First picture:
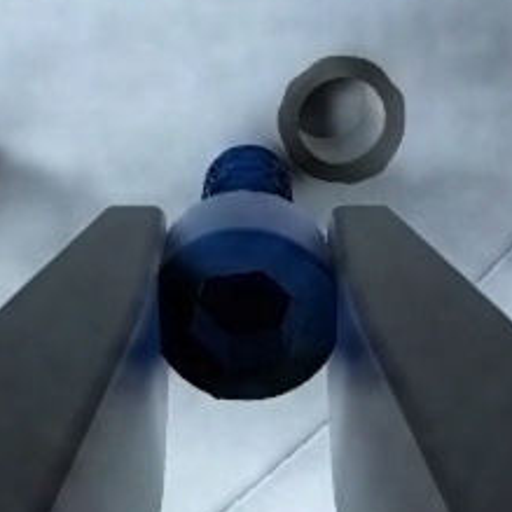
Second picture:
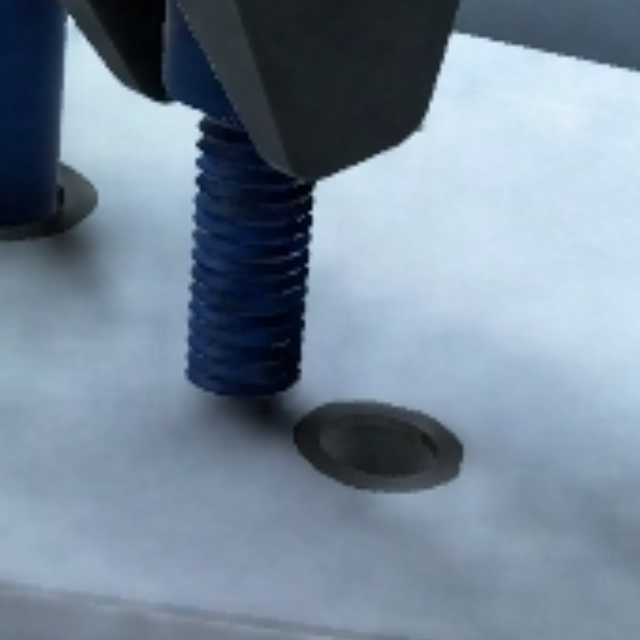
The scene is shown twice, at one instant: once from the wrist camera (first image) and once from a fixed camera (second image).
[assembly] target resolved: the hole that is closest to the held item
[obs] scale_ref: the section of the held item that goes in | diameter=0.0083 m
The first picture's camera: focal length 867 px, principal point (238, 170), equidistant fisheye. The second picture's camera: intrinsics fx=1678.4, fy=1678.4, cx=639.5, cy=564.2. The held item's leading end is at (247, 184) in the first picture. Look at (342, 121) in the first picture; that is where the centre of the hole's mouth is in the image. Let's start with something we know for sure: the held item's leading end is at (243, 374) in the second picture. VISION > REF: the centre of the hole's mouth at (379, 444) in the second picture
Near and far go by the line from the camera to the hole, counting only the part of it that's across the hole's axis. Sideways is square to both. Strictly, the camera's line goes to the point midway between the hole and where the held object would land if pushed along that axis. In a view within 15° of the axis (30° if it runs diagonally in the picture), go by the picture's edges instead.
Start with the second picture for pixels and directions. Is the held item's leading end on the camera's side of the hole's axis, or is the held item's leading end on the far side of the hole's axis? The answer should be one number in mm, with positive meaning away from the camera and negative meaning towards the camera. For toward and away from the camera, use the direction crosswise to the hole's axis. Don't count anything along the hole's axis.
+3.2
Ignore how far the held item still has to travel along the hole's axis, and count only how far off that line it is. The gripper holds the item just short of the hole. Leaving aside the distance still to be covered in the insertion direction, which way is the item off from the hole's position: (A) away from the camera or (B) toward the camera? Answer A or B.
A
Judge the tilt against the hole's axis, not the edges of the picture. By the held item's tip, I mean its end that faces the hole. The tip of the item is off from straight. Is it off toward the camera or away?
toward
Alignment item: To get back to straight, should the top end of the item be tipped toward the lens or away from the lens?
The top end should be tipped 3.2° toward the lens.
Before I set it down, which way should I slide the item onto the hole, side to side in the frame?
Right
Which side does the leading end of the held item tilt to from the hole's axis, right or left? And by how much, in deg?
Right, 3.0°
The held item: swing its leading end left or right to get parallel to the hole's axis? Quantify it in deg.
Left, 3.0°
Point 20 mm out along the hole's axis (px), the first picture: (388, 185)
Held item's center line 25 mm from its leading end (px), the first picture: (246, 297)
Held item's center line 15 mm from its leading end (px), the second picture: (256, 177)
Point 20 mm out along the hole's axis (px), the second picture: (424, 192)
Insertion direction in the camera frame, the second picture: [-0.23, 0.81, 0.53]
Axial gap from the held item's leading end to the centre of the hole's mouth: 2.2 mm
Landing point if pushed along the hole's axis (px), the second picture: (240, 400)
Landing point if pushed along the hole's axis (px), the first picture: (246, 177)
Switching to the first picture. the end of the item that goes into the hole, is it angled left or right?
right
